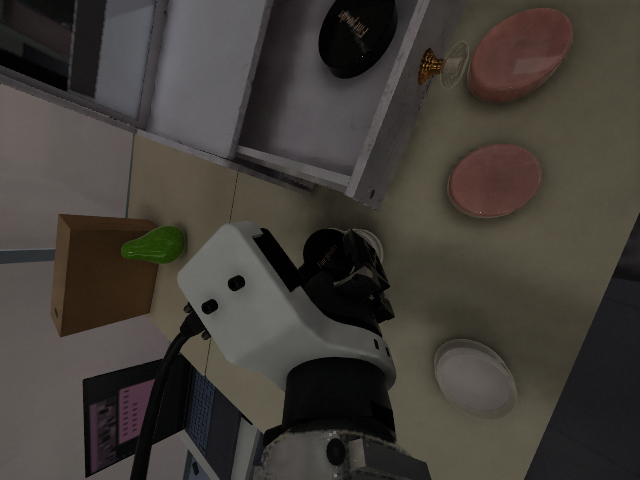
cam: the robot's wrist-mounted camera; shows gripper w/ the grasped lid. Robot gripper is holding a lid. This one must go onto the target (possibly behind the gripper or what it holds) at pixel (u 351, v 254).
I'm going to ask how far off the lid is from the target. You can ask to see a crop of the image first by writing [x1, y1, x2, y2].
[260, 180, 410, 330]
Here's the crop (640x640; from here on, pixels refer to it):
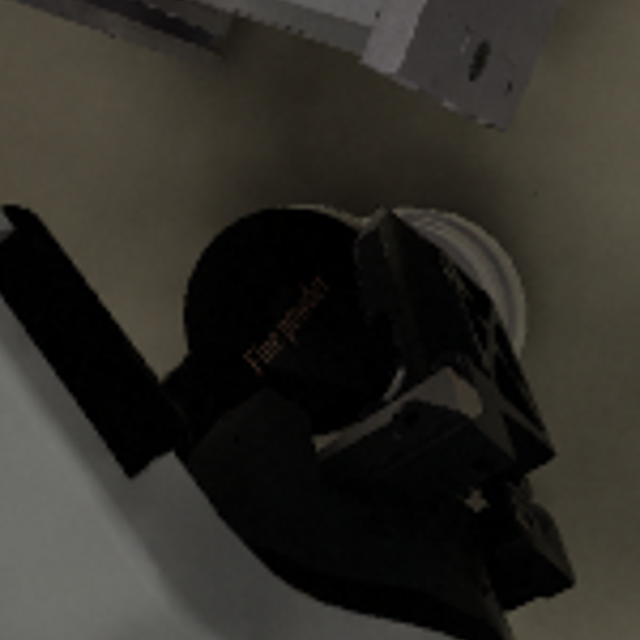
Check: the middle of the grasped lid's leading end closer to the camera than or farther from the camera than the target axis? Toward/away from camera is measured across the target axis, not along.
Farther
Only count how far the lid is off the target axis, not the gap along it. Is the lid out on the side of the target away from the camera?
Yes
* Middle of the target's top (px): (391, 319)
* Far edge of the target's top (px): (298, 337)
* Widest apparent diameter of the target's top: 209 px
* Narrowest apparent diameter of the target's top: 196 px
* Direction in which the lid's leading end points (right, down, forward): [0.36, -0.10, 0.93]
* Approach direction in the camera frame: [0.47, -0.01, 0.88]
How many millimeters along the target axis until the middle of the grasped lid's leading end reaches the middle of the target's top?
Hard to tell from this far: roughly 0 to 14 mm. A closer look would help.
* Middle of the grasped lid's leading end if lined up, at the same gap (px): (382, 321)
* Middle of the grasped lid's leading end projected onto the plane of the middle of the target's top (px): (314, 313)
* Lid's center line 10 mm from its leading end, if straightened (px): (285, 318)
